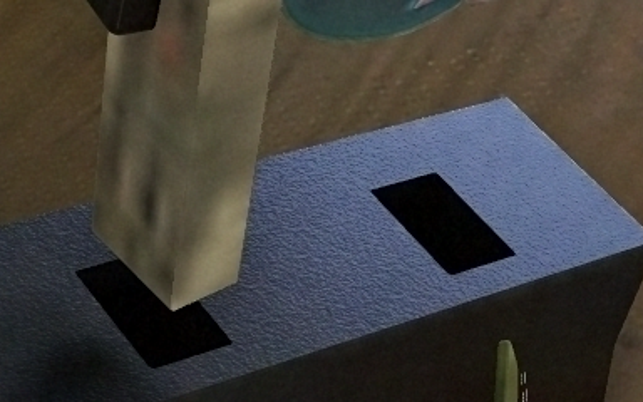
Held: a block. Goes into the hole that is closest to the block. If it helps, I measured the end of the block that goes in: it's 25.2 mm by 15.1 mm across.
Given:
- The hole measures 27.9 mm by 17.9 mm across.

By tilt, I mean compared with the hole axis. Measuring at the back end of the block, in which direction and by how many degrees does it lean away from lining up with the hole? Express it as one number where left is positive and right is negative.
+4°

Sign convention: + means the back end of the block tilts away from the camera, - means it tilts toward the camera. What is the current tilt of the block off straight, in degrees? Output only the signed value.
-3

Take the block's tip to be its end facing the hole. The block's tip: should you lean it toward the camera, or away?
toward

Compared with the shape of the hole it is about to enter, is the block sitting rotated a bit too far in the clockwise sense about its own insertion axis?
No

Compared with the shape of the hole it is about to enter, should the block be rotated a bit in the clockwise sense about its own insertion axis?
Yes
